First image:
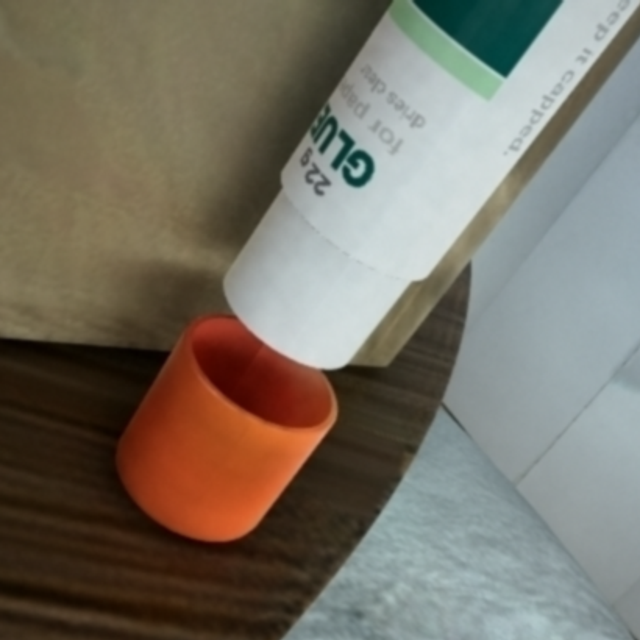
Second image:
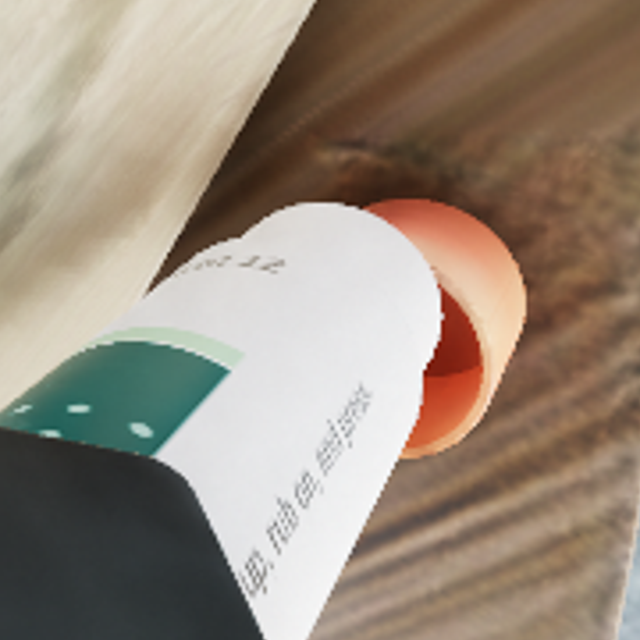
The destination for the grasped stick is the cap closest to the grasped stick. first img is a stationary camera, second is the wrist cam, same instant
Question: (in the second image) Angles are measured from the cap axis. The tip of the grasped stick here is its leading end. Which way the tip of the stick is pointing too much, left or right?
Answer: It points too much to the left.

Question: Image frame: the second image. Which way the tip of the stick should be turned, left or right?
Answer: It should be turned to the right.

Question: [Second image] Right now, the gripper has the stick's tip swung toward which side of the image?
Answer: Left

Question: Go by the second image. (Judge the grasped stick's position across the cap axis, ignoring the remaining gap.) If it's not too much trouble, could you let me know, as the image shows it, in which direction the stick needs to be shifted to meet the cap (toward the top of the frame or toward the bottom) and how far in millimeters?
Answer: Toward the bottom of the frame, 7.5 mm

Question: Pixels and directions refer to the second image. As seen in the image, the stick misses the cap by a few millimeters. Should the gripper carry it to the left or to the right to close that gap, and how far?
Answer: To the right, 3.7 mm
